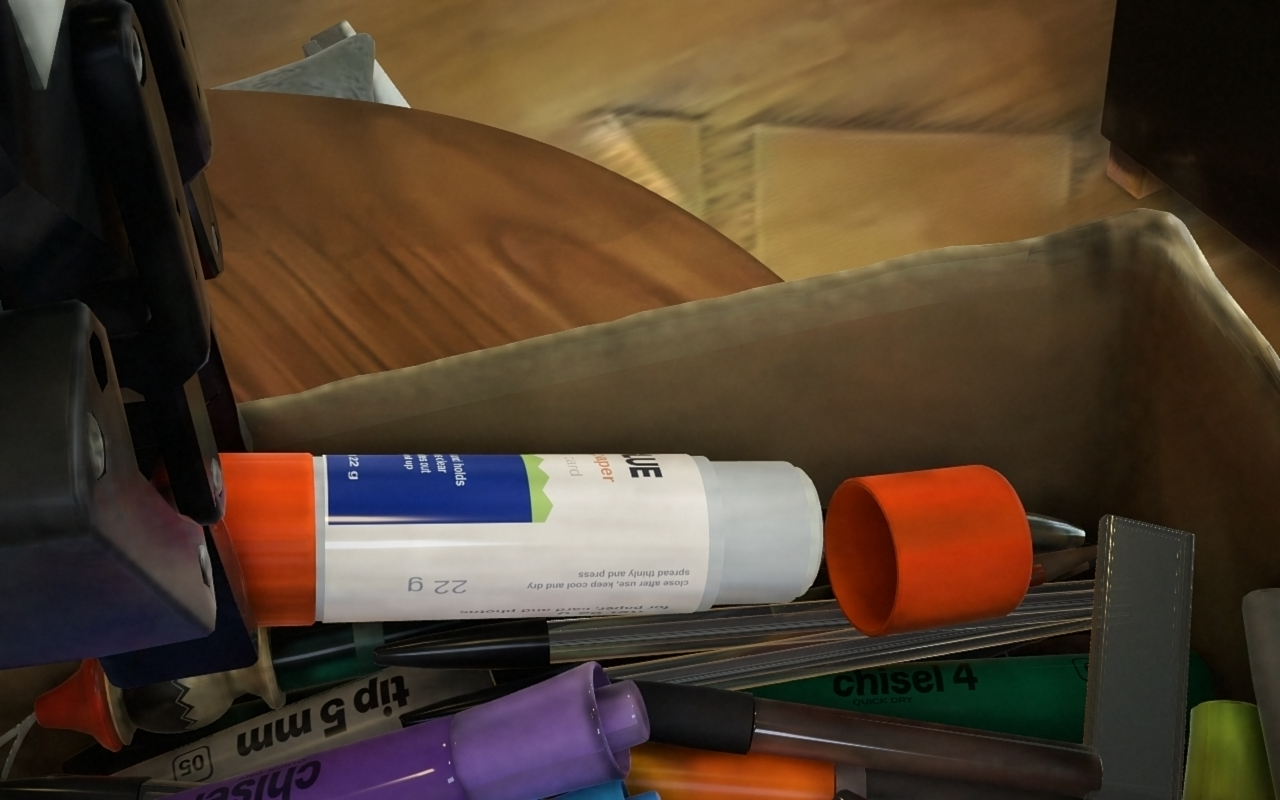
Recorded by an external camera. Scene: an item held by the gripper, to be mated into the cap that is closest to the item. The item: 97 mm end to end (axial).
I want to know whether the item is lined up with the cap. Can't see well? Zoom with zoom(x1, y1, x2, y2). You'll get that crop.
zoom(320, 100, 1020, 800)
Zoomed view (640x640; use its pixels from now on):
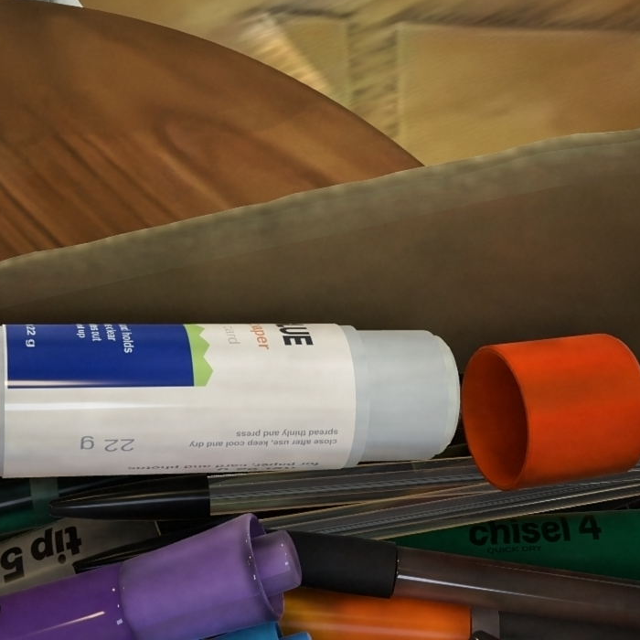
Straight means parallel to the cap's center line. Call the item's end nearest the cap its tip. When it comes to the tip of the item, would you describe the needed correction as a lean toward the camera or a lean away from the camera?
Away
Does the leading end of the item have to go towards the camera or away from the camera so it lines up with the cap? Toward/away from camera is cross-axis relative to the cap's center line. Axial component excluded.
towards
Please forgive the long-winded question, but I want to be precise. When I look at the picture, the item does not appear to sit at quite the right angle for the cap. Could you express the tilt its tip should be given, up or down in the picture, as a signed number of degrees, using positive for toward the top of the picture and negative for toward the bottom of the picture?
+6°
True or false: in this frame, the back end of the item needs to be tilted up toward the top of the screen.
False
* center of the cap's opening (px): x=493, y=418
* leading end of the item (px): x=440, y=394
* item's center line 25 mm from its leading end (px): x=309, y=394
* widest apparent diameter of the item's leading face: 119 px
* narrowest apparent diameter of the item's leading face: 44 px
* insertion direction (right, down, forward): [0.94, -0.07, 0.33]
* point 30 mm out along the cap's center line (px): x=343, y=436
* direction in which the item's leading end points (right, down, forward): [0.96, 0.02, 0.26]
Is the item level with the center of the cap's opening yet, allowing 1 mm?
no
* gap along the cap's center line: 9.6 mm
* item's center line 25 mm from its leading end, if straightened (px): x=313, y=408
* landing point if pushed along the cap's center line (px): x=486, y=389
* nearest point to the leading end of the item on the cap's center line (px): x=447, y=424
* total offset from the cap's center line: 5.7 mm
